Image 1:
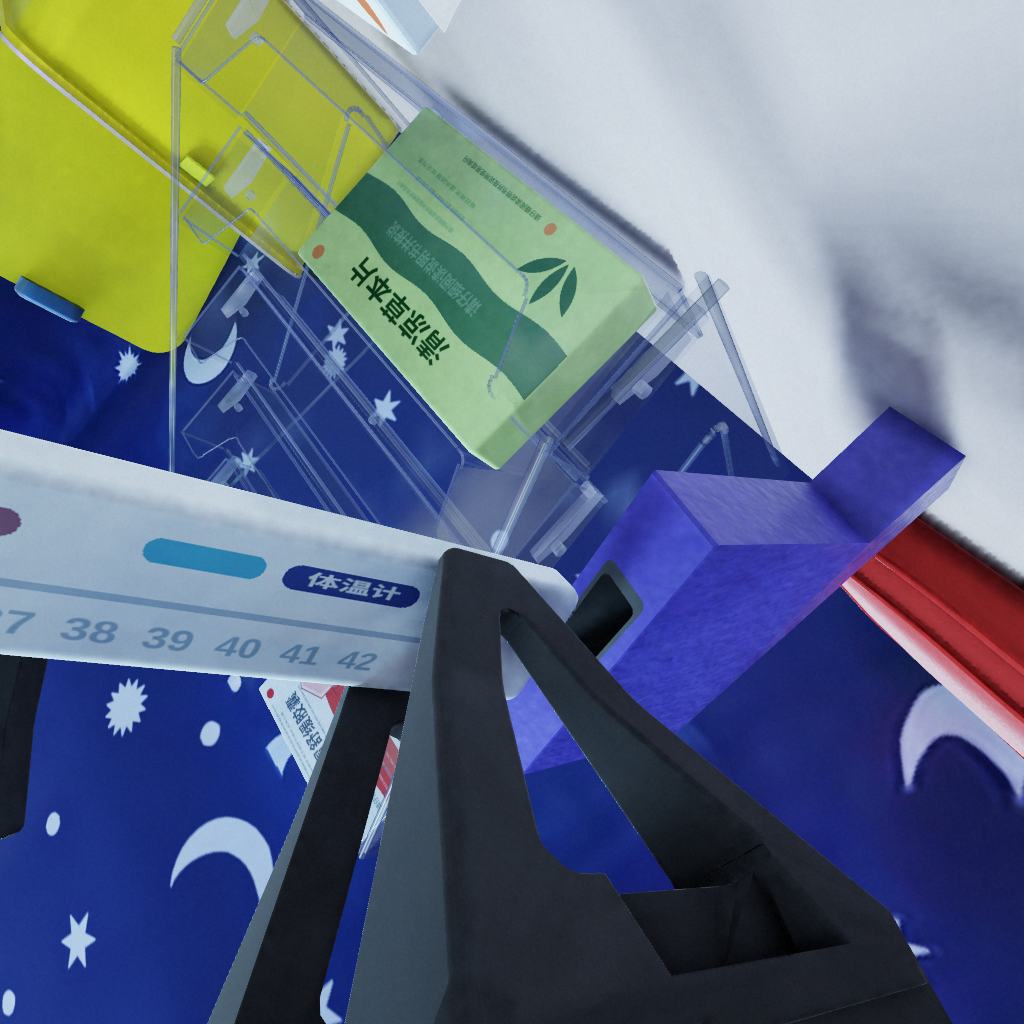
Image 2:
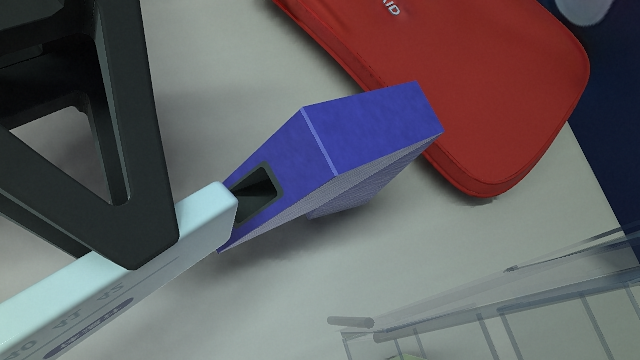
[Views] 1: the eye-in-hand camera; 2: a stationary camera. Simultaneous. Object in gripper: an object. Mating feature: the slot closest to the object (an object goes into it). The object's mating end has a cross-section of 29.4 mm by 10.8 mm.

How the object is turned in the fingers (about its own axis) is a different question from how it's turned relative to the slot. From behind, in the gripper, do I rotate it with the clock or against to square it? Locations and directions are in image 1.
with

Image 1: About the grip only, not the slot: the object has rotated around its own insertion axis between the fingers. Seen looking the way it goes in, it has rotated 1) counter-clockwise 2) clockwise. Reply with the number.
1

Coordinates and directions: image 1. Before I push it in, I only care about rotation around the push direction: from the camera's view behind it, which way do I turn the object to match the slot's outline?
Clockwise

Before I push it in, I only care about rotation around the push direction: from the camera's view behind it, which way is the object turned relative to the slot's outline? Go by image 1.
Counterclockwise

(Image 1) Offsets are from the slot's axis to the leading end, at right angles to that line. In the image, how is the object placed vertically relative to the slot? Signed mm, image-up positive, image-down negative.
+1 mm

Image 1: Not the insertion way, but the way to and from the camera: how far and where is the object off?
2 mm too far from the camera

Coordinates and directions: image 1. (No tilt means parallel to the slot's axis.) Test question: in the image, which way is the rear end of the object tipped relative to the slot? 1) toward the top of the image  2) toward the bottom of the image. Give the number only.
1

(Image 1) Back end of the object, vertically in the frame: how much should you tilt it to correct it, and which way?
12°, down

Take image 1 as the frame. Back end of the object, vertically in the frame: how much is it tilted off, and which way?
12°, up
